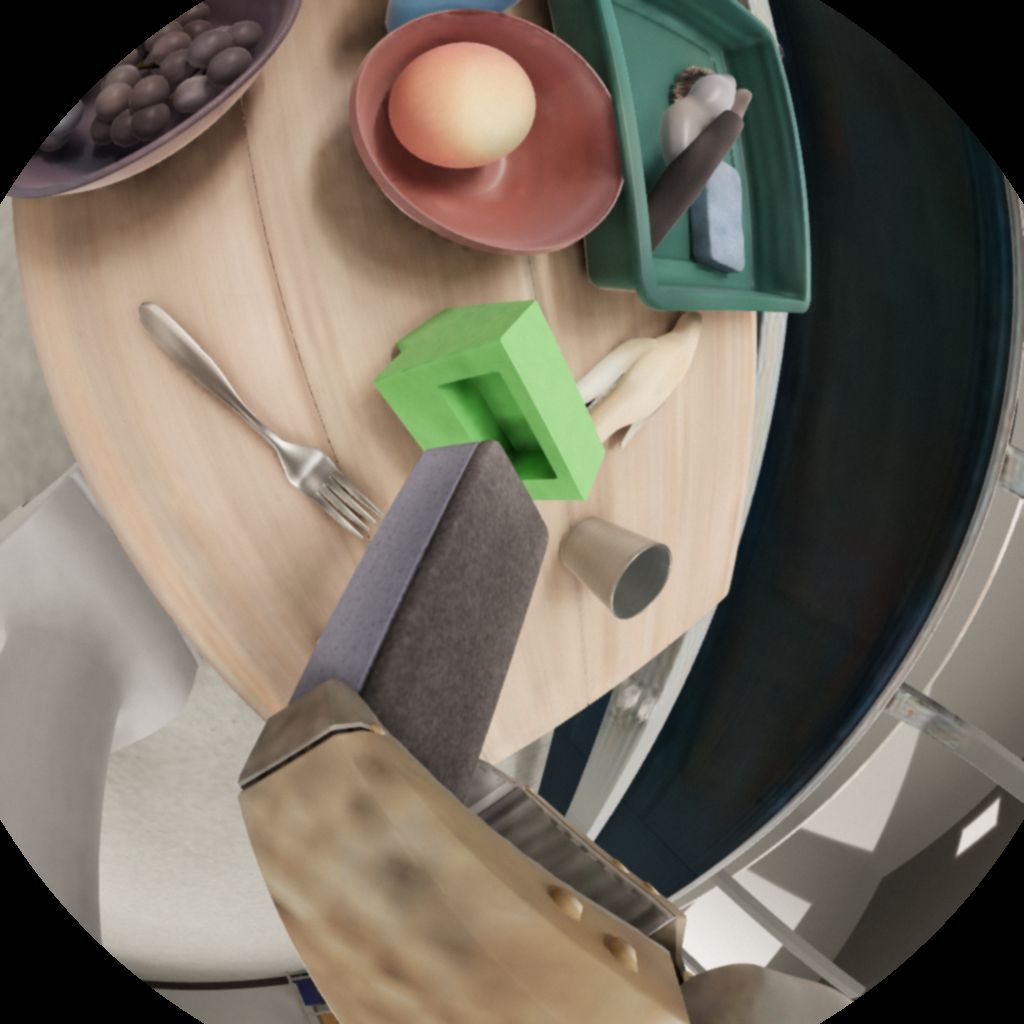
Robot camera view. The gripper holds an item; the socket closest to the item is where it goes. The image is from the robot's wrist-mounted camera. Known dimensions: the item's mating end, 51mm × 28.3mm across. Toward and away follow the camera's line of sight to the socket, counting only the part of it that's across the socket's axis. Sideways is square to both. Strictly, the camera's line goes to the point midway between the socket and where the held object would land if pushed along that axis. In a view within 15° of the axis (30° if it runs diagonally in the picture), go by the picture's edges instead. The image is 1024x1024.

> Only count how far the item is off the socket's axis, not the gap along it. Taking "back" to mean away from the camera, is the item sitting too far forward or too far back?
too far forward

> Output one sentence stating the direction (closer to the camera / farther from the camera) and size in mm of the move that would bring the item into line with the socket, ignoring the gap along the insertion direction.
Move it 4 mm farther from the camera.

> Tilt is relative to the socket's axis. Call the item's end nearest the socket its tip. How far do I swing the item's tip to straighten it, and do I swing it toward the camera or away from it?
5°, toward the camera

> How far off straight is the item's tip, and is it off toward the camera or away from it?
5°, away from the camera

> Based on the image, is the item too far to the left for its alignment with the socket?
No

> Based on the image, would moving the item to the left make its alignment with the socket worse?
No

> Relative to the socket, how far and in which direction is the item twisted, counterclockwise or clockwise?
It's twisted 4° clockwise.

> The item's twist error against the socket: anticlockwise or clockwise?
The twist error is clockwise.

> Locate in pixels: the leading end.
[493, 490]

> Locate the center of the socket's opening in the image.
[498, 432]

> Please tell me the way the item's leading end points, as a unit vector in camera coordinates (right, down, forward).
[0.29, -0.77, 0.57]

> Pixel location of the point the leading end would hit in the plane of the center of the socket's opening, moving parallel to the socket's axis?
[523, 440]
